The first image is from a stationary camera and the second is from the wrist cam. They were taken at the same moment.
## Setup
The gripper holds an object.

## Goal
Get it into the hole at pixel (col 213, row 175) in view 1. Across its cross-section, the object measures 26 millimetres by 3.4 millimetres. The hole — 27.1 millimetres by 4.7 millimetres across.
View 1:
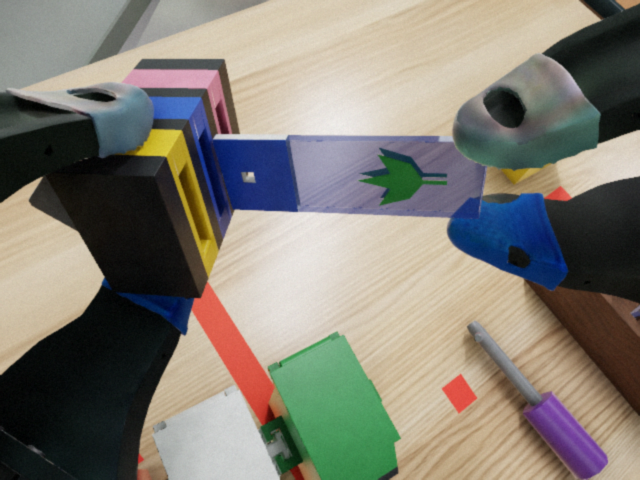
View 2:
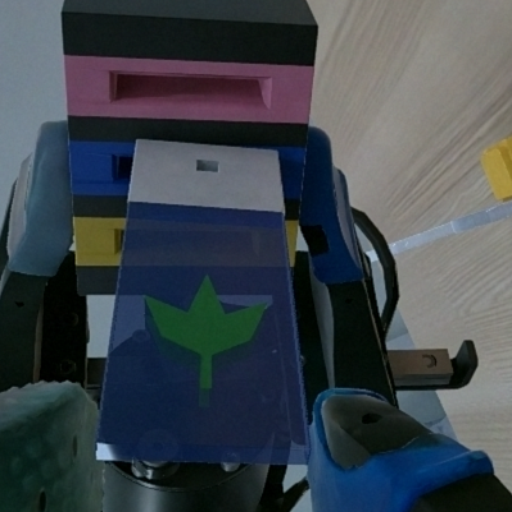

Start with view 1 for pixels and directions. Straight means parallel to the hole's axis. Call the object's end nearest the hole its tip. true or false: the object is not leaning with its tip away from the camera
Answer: false
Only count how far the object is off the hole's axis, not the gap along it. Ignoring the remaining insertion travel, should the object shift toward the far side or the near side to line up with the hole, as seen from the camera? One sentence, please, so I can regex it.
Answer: It should shift toward the near side.
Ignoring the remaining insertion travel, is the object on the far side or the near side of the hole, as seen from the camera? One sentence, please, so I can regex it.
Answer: It is on the far side.
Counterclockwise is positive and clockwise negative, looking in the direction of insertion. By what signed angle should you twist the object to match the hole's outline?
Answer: +2°
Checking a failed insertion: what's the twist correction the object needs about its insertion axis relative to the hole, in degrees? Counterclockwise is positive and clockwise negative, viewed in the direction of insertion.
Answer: 2°
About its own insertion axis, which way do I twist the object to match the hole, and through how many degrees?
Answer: Counterclockwise, through 2 degrees.
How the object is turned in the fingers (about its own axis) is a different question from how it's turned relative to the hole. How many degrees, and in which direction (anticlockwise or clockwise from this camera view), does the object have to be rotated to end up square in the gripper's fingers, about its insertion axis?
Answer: 7°, anticlockwise
